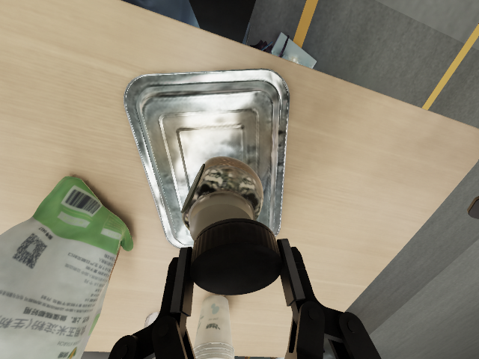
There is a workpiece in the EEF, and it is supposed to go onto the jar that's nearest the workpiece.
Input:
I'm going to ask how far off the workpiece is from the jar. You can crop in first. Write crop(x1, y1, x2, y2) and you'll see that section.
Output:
crop(160, 170, 320, 330)
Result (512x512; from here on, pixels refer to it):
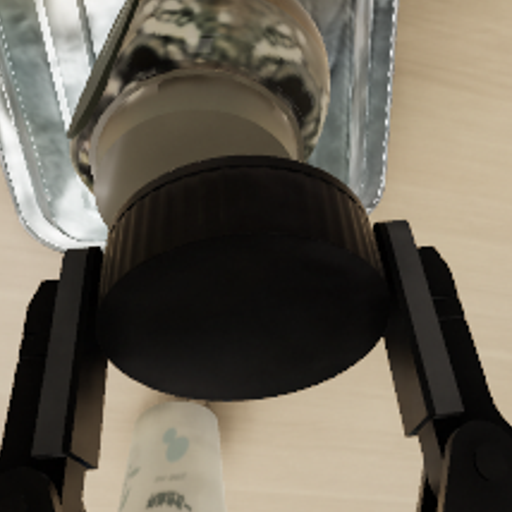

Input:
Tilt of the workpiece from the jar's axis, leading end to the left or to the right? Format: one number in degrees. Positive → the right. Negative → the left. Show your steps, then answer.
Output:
Leading end at (240,249)
10 mm back along its center line: (242,287)
If it were straight, that would be at (242,284)
The difference has a component of 0.4 px to the right
At about 4.43 px/mm, that's 0.4 / 4.43 = 0.1 mm
Its back end leans asin(0.1 / 10) = 1° that way, so its leading end points to the left
=> -1

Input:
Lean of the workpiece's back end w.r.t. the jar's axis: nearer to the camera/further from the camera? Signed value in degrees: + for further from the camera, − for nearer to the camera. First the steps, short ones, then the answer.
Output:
If it were straight, the workpiece would be seen about 48° from end-on
It's seen about 54° from end-on
Its back end leans 54 - 48 = 6° further from the camera, so its leading end points nearer to the camera
=> 6
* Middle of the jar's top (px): (197,194)
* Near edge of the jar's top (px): (194,108)
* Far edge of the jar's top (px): (199,267)
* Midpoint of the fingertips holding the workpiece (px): (240,256)
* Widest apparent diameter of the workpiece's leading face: 265 px
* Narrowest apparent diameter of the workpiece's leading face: 168 px
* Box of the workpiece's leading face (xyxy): [106, 153, 370, 323]
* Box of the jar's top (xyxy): [93, 109, 299, 266]
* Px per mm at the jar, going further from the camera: 2.8
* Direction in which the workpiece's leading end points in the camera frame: [-0.07, -0.53, 0.84]
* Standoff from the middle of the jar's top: 19.3 mm
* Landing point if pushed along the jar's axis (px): (237,193)
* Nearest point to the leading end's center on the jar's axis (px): (195,250)
